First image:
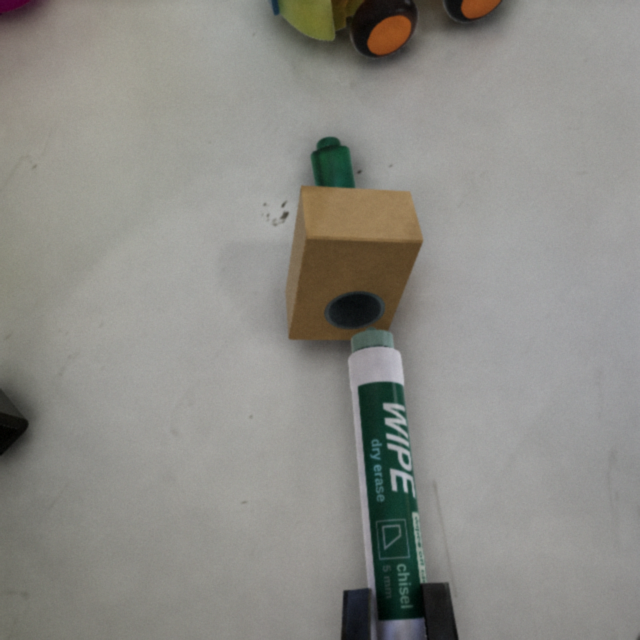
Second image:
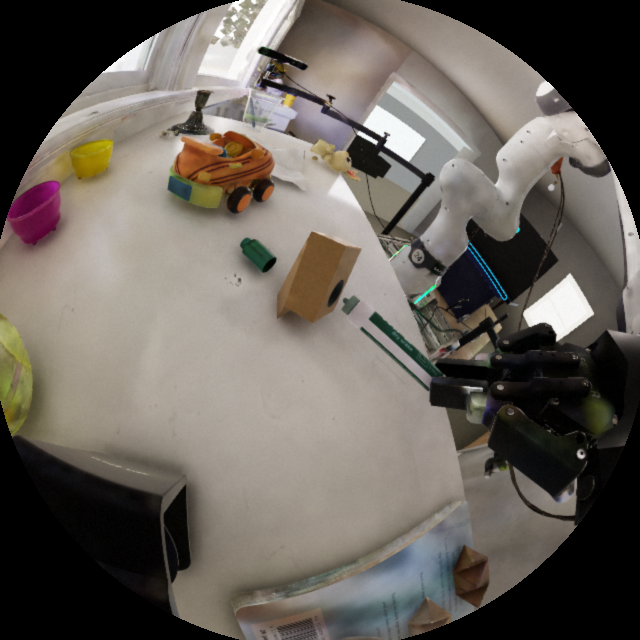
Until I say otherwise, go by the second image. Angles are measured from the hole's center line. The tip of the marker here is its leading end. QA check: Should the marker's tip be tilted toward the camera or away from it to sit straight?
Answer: The tip should be tilted 4° away from the camera.
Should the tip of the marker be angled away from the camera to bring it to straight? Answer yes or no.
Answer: yes
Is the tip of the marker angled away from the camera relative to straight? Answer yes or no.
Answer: no
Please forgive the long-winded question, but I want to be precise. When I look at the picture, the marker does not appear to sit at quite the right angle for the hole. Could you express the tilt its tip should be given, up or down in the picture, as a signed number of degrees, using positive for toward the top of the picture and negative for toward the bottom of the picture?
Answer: -12°
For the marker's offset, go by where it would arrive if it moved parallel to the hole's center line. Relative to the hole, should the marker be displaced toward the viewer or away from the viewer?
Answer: Toward the viewer
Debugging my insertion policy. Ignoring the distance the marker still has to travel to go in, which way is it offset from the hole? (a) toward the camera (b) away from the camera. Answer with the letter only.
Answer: b
